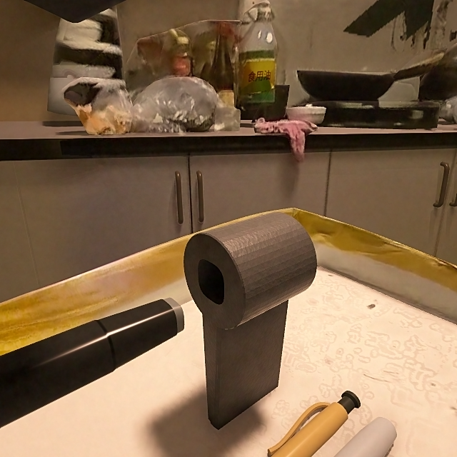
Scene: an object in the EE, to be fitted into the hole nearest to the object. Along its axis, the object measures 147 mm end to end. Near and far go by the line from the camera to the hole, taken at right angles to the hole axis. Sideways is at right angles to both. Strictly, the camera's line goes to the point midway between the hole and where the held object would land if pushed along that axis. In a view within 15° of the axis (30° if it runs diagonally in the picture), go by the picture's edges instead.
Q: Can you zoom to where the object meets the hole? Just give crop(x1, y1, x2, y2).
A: crop(0, 150, 280, 430)
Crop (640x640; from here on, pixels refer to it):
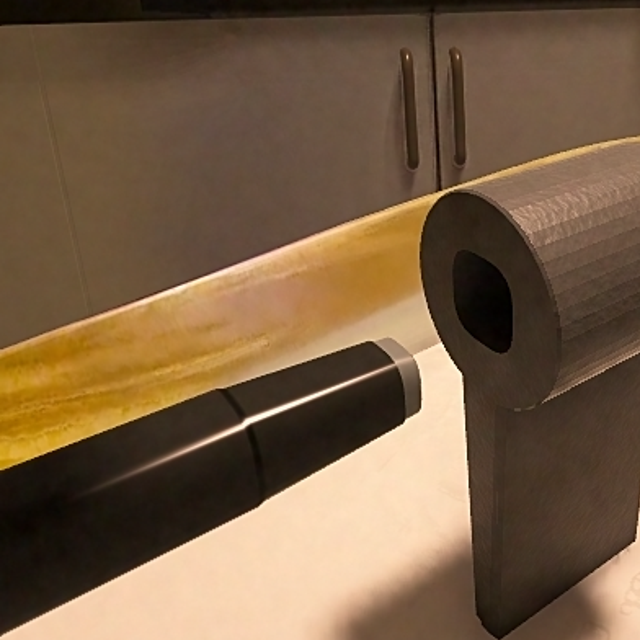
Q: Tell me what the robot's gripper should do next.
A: Shift the object 5.9 mm up in the image and 1.5 mm farther from the camera. Then push it straight in.
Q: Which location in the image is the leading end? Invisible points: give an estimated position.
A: (404, 373)
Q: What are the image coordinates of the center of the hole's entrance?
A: (481, 301)
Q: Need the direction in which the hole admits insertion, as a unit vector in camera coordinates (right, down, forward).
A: [0.77, -0.22, 0.60]
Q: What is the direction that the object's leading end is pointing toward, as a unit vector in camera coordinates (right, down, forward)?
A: [0.77, -0.24, 0.59]
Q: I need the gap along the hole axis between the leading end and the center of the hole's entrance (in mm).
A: 18.2
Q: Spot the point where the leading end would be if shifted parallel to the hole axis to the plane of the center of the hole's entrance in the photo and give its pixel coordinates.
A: (498, 332)
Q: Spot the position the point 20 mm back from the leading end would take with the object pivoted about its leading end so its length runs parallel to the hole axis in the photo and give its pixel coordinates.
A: (279, 427)
